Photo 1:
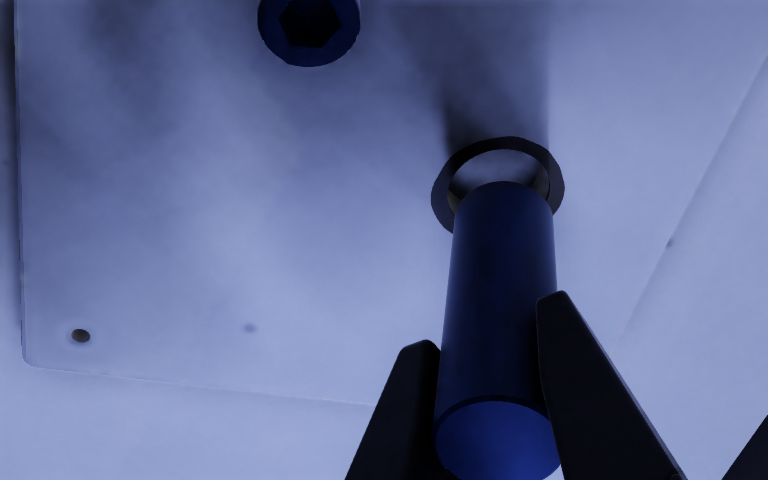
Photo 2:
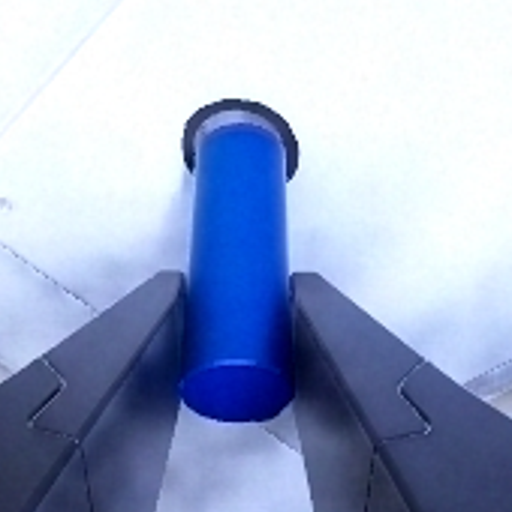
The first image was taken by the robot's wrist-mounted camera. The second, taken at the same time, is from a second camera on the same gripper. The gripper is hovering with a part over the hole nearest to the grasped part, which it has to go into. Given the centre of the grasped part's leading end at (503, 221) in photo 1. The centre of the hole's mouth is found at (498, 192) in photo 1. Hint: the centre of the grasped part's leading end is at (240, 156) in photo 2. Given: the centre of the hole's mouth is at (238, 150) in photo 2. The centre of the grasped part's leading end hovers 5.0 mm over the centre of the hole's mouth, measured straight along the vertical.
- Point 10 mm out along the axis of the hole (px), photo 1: (508, 229)
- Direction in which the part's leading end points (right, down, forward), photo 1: [0.13, -0.56, 0.82]
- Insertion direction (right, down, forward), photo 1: [-0.05, -0.62, 0.79]
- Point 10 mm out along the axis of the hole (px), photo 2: (231, 181)
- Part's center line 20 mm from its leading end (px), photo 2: (239, 238)
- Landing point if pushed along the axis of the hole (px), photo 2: (243, 141)
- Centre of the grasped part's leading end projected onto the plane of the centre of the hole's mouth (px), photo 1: (499, 204)

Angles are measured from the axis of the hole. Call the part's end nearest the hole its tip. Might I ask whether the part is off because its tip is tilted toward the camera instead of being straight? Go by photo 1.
No

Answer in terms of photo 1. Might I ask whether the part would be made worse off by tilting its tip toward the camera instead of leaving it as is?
No

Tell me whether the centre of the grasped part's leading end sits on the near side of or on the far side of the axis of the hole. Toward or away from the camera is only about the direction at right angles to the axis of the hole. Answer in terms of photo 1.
Far side

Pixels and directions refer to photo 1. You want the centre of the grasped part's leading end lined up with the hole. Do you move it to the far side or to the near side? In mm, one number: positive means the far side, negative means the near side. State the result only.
-2.3
